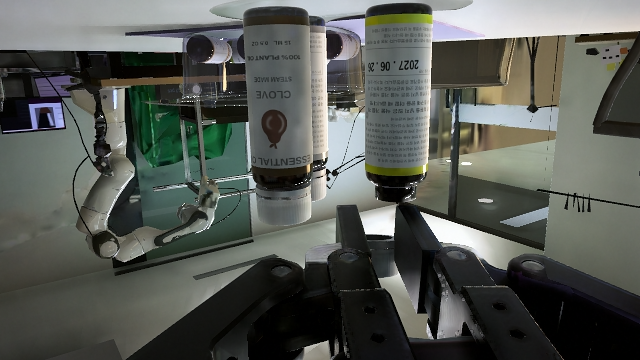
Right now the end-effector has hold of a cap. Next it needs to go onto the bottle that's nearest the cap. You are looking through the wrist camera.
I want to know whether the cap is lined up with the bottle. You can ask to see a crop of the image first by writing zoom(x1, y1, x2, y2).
zoom(290, 160, 450, 320)
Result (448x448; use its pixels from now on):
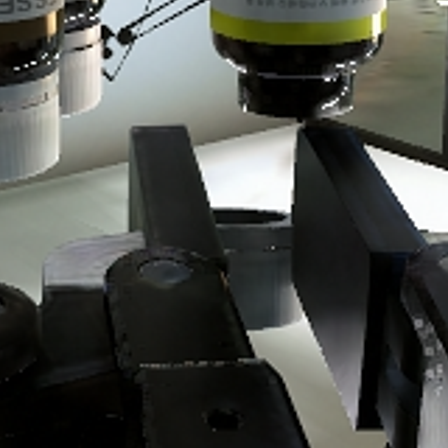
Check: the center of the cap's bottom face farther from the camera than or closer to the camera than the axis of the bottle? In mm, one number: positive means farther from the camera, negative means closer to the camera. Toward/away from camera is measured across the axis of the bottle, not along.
-5.7
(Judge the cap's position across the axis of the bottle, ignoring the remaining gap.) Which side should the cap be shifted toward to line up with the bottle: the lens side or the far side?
the far side
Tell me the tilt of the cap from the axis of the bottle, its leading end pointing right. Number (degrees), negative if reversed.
0
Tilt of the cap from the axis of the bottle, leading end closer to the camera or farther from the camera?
Farther
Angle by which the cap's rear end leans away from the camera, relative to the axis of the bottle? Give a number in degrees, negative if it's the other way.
-13
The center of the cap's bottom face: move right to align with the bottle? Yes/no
Yes
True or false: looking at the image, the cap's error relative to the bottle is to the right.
False
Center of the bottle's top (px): [295, 102]
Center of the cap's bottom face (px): [228, 216]
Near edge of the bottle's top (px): [296, 119]
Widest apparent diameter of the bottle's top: 116 px
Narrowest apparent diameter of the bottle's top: 32 px
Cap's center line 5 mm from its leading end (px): [228, 252]
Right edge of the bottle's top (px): [354, 103]
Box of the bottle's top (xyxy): [238, 87, 354, 119]
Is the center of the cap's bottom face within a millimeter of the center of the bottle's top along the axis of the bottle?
No
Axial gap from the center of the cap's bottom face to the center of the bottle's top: 14.9 mm
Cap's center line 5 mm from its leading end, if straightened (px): [227, 250]
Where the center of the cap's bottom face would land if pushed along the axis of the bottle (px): [228, 112]
